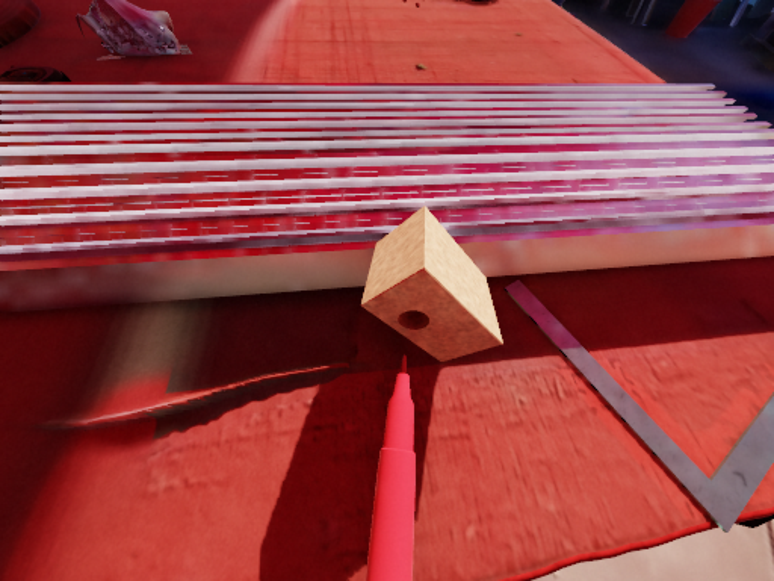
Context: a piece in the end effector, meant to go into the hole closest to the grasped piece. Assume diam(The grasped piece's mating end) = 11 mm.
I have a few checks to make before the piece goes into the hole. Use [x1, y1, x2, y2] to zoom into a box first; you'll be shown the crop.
[280, 250, 550, 520]
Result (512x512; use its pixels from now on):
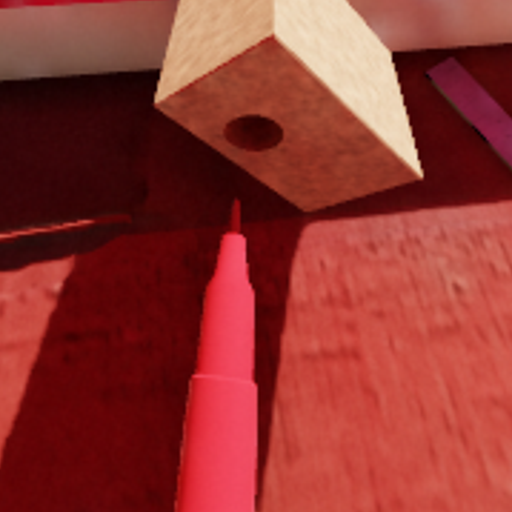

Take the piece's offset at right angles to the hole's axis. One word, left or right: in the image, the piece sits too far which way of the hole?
left

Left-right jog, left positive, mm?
-3.1 mm

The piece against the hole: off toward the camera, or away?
toward the camera

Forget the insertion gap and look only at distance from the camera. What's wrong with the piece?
Too close to the camera.

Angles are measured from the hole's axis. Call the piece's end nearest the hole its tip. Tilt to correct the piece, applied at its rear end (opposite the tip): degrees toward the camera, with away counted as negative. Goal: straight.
5°

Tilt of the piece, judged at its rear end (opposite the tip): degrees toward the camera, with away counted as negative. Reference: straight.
-5°

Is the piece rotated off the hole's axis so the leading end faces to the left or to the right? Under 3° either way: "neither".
neither
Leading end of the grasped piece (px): [236, 198]
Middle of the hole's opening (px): [253, 134]
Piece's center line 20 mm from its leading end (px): [229, 304]
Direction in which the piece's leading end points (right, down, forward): [0.11, -0.78, 0.62]
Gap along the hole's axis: 0.0223 m
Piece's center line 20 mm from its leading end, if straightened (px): [229, 302]
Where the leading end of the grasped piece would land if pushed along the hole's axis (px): [241, 115]
